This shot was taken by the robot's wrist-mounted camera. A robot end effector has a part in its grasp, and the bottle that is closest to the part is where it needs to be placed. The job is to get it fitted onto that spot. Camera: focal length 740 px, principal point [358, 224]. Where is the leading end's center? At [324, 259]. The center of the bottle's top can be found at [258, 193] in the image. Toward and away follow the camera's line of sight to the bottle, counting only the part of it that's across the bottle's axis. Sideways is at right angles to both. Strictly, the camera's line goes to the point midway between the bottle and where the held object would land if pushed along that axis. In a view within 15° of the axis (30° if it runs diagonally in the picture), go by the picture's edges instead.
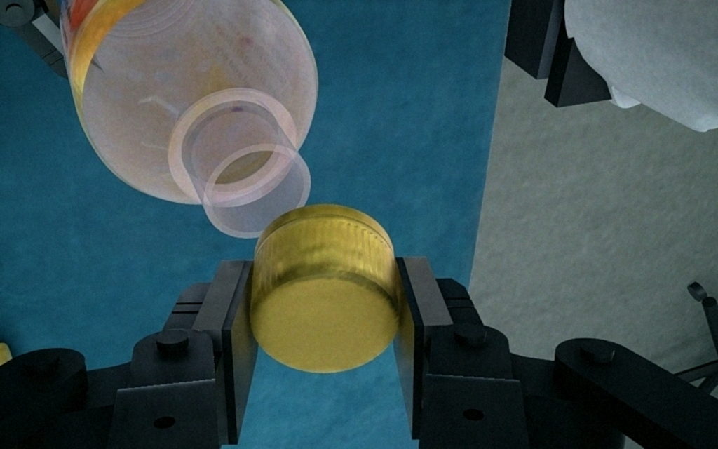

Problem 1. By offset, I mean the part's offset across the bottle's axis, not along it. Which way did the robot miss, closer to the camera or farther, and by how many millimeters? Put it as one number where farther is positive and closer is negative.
+11 mm
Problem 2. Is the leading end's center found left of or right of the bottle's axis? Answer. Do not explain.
Right
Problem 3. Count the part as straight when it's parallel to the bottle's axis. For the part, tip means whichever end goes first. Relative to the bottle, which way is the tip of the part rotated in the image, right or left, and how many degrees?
Right, 19 degrees
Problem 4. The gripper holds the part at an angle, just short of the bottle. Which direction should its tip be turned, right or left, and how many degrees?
Left, 19 degrees
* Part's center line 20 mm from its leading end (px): [325, 326]
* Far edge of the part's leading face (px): [347, 306]
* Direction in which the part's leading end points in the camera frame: [-0.04, -0.62, 0.78]
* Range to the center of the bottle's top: 16.9 cm
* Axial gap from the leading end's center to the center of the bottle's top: 18 mm
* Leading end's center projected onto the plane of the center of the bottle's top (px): [297, 214]
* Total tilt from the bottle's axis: 20 degrees
